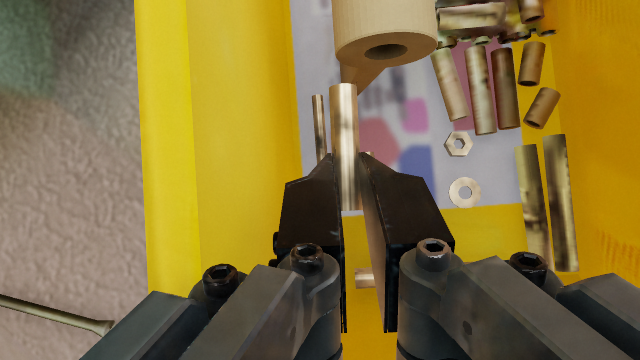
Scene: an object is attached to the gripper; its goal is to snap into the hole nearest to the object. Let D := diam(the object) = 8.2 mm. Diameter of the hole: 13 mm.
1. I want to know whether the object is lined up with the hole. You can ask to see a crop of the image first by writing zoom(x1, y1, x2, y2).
zoom(240, 0, 470, 230)
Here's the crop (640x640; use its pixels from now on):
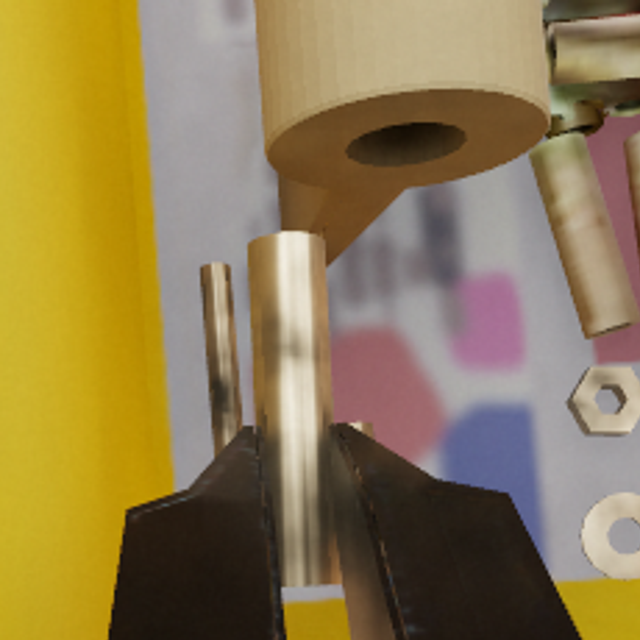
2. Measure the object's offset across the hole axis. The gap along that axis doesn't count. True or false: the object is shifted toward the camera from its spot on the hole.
True
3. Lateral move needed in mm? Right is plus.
13.7 mm
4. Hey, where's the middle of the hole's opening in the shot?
(405, 145)
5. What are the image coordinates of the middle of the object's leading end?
(285, 243)
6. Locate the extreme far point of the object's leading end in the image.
(288, 254)
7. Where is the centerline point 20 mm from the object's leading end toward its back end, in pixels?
(294, 427)
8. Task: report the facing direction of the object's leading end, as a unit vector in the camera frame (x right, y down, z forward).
[-0.04, -1.00, 0.08]
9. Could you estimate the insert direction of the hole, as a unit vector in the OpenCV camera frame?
[-0.06, -1.00, 0.07]
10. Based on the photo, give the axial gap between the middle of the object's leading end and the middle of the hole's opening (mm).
10.1
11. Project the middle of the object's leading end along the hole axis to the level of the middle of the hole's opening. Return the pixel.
(279, 152)
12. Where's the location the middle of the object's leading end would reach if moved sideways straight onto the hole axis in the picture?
(412, 236)
